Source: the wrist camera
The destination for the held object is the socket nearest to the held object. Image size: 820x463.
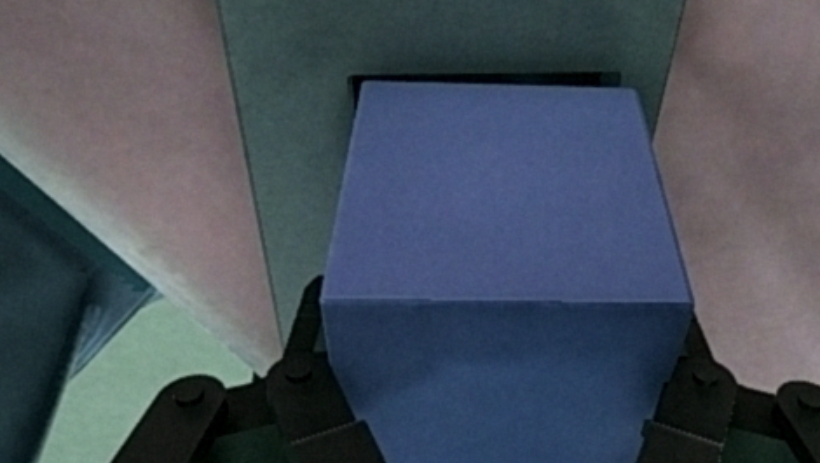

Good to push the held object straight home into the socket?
Not yet. Swing the held object's tail end 5 deg to the right, pivoting on its leading end. Move the held object 3.3 mm to the left. Then push it straight in.

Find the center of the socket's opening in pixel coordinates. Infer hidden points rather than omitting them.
(481, 183)

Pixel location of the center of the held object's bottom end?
(494, 191)

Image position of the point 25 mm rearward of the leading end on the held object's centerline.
(496, 260)

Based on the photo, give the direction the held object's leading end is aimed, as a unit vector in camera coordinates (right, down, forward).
[-0.03, -0.64, 0.76]

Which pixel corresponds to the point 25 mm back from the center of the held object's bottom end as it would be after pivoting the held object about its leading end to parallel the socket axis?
(505, 259)

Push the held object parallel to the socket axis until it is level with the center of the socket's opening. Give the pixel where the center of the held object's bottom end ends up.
(493, 182)
